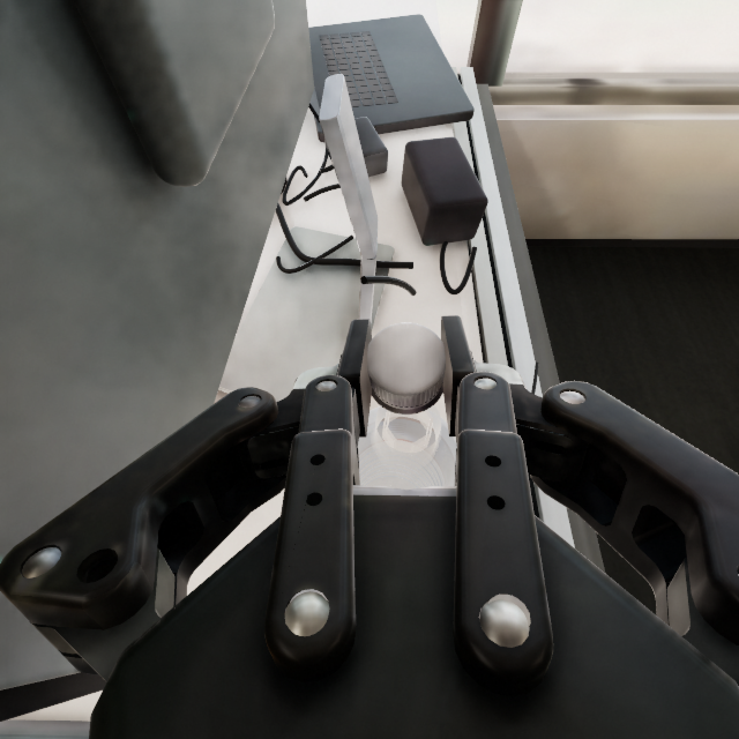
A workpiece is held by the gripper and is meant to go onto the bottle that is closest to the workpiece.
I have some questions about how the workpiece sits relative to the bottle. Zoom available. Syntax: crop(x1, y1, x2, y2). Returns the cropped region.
crop(340, 300, 500, 460)
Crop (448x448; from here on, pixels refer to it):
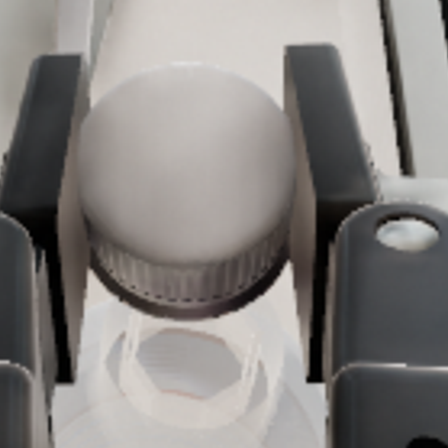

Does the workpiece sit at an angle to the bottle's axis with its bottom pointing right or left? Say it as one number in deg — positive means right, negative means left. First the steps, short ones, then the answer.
Bottom at (186, 217)
10 mm back along its center line: (185, 182)
If it were straight, that would be at (192, 174)
The difference has a component of 5.8 px left
At about 8.62 px/mm, that's 5.8 / 8.62 = 0.7 mm
Its top leans asin(0.7 / 10) = 4° that way, so its bottom points right
Answer: 4

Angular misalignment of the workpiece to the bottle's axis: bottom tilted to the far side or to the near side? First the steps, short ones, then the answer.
Bottom at (186, 217)
10 mm back along its center line: (185, 182)
If it were straight, that would be at (192, 174)
The difference has a component of 8.5 px to the near side
At about 7.34 px/mm, that's 8.5 / 7.34 = 1.2 mm
Its top leans asin(1.2 / 10) = 7° that way, so its bottom points to the far side
Answer: far side
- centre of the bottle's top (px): (192, 342)
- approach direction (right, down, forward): [0.00, 0.51, 0.86]
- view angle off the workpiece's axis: 24°
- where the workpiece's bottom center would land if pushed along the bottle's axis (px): (168, 338)
